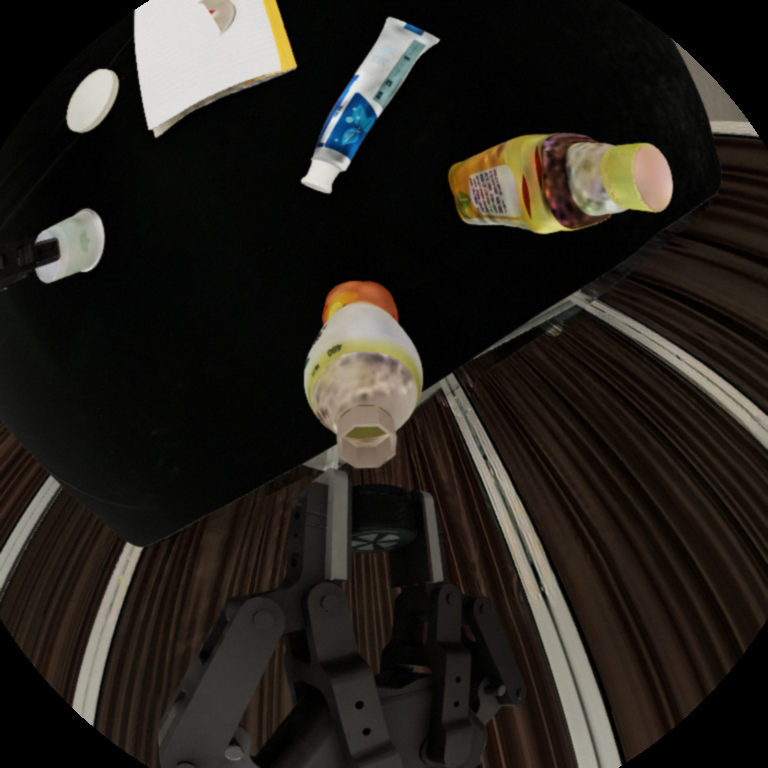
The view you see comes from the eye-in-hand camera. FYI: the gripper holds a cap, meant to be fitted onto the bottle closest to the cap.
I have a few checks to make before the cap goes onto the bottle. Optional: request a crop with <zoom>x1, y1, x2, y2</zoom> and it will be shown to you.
<zoom>300, 390, 470, 560</zoom>
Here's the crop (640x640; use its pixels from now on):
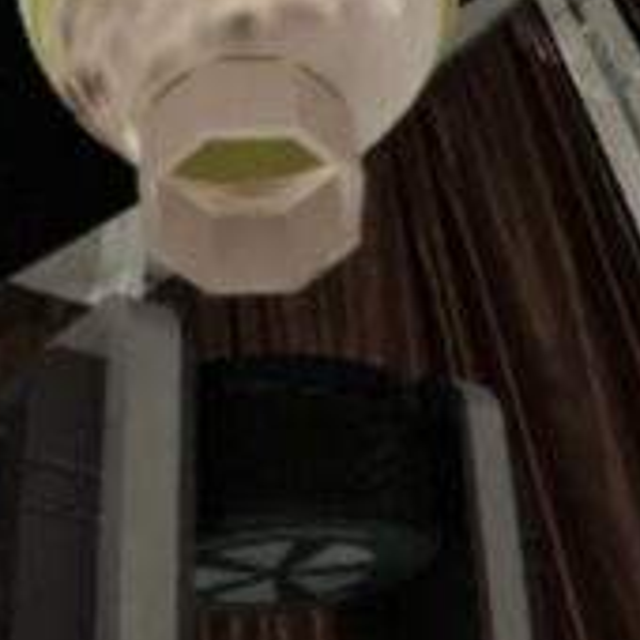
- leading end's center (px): [260, 426]
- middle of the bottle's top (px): [251, 216]
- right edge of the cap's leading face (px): [415, 410]
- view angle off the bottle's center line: 42°
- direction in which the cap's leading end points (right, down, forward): [-0.12, -0.68, 0.73]
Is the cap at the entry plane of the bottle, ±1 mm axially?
no
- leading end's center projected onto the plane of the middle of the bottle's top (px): [251, 283]
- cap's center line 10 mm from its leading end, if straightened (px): [266, 506]
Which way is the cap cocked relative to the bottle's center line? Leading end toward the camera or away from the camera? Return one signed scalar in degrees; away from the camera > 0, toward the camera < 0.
-13
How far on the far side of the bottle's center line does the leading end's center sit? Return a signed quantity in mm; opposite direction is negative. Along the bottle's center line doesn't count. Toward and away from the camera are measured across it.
+10.3
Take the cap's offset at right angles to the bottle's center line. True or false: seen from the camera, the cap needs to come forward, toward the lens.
True
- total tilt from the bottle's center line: 13°
